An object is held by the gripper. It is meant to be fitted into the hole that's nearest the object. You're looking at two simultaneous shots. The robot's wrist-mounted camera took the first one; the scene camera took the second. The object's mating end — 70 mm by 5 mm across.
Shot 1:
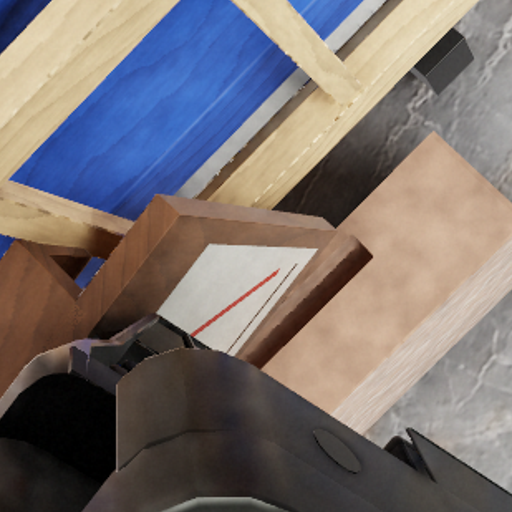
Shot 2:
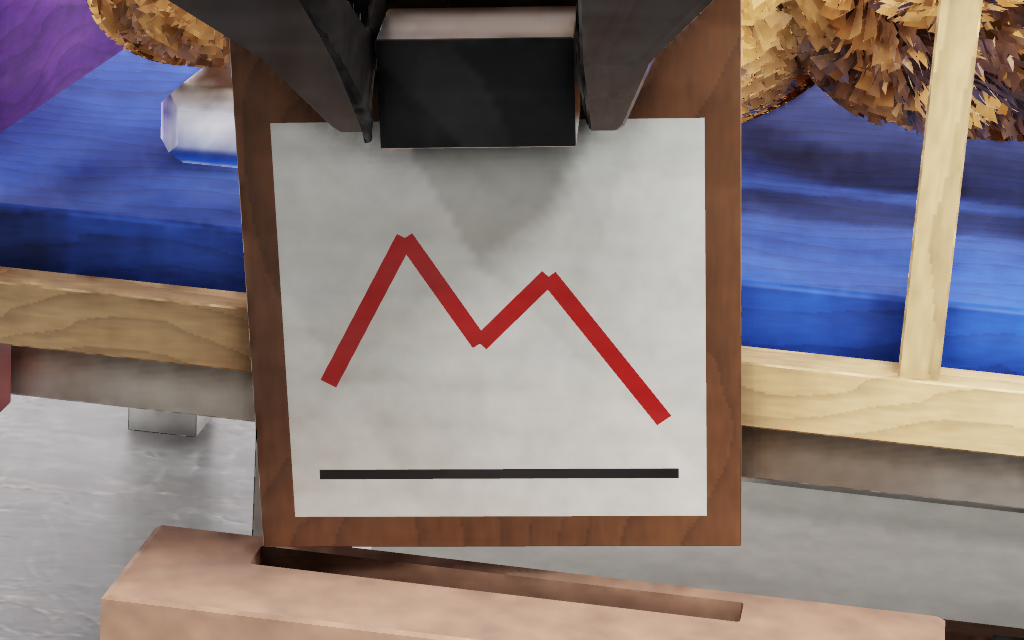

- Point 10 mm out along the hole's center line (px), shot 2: (500, 519)
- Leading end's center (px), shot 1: (234, 345)
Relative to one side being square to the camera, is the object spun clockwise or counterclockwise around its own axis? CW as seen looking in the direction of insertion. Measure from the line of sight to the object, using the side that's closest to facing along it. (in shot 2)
Clockwise
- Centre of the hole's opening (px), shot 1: (250, 356)
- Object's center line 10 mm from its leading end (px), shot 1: (217, 349)
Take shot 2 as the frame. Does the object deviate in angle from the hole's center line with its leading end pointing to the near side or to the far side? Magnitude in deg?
4° to the far side
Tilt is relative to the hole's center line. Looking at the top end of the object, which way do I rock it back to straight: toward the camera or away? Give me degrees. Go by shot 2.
Away from the camera, 4°
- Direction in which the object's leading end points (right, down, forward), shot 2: [0.03, 0.93, 0.36]
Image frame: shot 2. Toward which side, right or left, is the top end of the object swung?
left
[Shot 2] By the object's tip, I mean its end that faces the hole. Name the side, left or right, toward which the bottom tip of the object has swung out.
right
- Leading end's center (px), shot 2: (502, 540)
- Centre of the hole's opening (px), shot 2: (495, 583)
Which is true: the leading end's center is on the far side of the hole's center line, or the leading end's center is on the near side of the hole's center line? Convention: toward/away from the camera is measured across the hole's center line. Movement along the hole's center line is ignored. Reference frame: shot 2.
Far side
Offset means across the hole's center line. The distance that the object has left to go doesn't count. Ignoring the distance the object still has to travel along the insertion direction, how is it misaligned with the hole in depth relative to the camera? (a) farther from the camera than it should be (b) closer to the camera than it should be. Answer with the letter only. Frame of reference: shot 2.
a
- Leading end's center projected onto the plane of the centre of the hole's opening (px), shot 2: (499, 576)
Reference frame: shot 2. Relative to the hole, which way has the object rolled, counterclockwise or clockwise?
Counterclockwise
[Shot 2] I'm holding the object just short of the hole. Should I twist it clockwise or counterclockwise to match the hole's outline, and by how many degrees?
Clockwise, 6 degrees.
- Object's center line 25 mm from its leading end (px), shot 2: (496, 382)
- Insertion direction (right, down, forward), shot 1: [0.38, 0.26, 0.89]
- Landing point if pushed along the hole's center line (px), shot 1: (243, 346)
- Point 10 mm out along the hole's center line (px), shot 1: (235, 355)
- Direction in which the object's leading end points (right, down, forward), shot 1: [0.38, 0.15, 0.91]
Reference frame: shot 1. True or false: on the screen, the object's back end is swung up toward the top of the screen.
False
